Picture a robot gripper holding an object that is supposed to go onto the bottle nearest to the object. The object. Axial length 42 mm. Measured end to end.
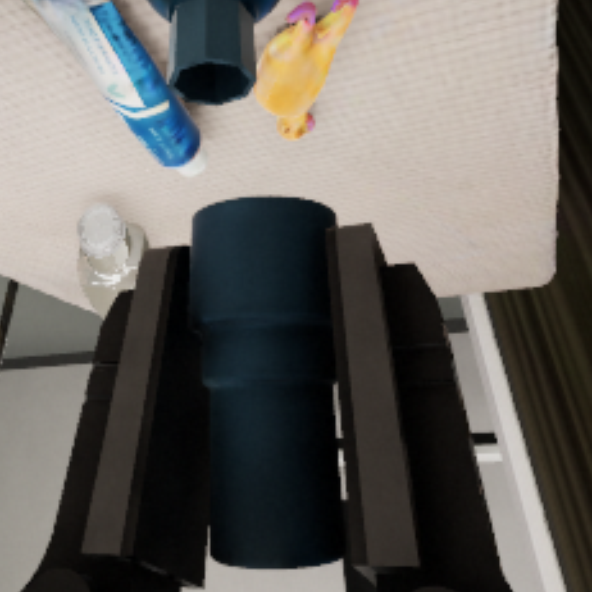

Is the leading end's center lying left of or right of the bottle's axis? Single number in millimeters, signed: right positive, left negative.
9.3

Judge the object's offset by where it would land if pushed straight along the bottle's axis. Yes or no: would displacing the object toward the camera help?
No

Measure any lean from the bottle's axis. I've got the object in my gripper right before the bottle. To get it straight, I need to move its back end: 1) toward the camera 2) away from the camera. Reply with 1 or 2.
1

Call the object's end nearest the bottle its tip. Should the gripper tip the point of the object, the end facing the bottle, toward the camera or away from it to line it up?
Away from it
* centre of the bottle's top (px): [211, 83]
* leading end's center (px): [263, 215]
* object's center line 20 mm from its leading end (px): [273, 354]
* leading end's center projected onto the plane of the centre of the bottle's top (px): [256, 74]
